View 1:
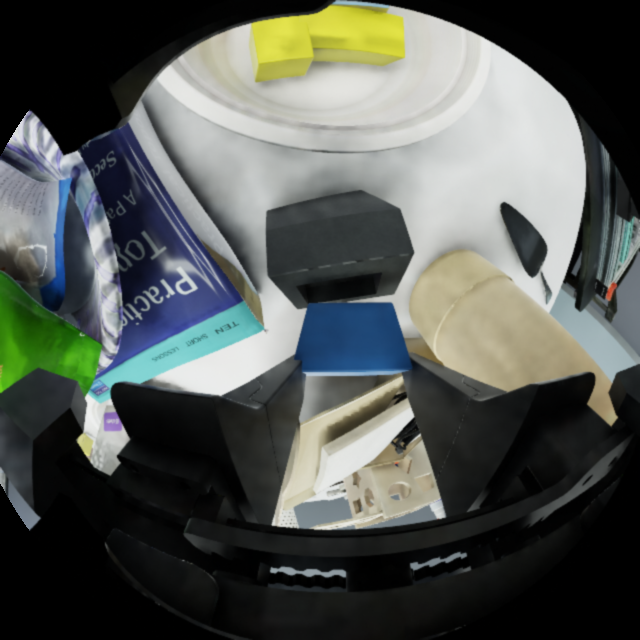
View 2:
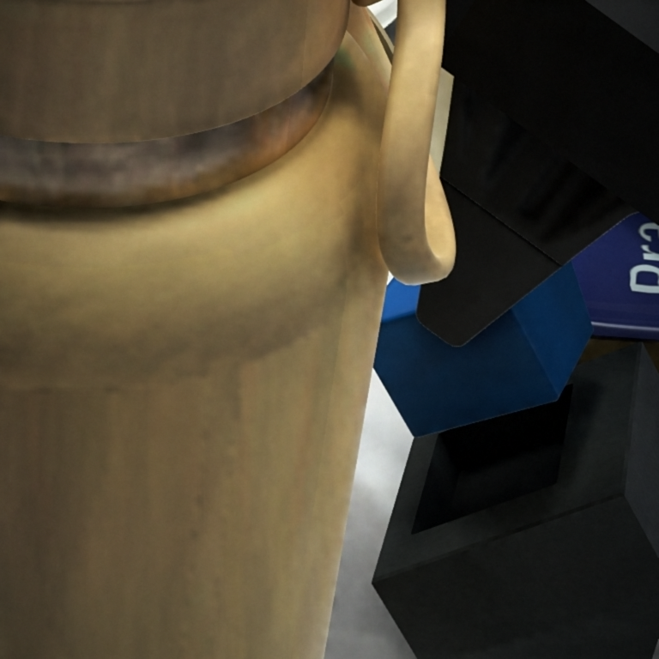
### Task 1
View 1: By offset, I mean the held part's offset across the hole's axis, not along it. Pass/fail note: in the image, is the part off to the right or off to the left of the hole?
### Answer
Off to the right
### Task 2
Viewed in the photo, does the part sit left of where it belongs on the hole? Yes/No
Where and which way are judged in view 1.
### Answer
No
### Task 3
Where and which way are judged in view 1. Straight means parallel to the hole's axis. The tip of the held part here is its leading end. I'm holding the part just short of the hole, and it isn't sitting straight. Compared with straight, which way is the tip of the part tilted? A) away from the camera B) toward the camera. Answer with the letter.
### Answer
A
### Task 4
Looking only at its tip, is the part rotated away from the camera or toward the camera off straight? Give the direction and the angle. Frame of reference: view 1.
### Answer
Away from the camera, 4°
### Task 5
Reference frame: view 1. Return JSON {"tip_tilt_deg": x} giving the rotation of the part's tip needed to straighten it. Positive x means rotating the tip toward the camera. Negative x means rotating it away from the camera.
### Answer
{"tip_tilt_deg": 4}
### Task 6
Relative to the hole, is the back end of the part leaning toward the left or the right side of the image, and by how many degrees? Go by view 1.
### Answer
Toward the left side, 7 degrees
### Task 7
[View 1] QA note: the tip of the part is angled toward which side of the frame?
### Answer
Right
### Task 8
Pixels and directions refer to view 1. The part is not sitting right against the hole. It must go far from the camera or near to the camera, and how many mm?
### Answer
Far from the camera, by 11.2 mm.
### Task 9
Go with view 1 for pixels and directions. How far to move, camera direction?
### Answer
11.2 mm away from the camera.
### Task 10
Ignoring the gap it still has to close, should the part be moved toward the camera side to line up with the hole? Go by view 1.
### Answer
No
